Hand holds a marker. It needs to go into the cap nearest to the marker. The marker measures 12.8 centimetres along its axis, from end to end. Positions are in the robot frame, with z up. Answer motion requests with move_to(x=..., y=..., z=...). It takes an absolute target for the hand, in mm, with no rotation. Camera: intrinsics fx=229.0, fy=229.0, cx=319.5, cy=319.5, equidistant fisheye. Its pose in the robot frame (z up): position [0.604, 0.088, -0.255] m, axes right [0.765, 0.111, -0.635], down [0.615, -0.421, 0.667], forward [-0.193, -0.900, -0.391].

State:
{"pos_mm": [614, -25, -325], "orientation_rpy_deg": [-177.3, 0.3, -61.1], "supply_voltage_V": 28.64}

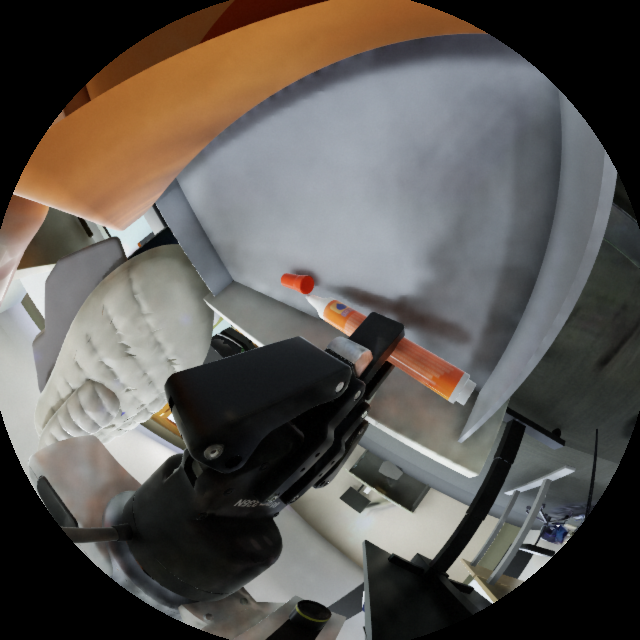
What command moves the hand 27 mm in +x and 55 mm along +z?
move_to(x=641, y=-25, z=-270)
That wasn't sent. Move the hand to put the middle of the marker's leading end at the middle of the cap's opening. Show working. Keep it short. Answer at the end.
Now at [614, -25, -325]
Move by [-4, 5, -5]
x: 614 - 4 = 610
y: -25 + 5 = -20
z: -325 - 5 = -330
Answer: move_to(x=610, y=-20, z=-330)
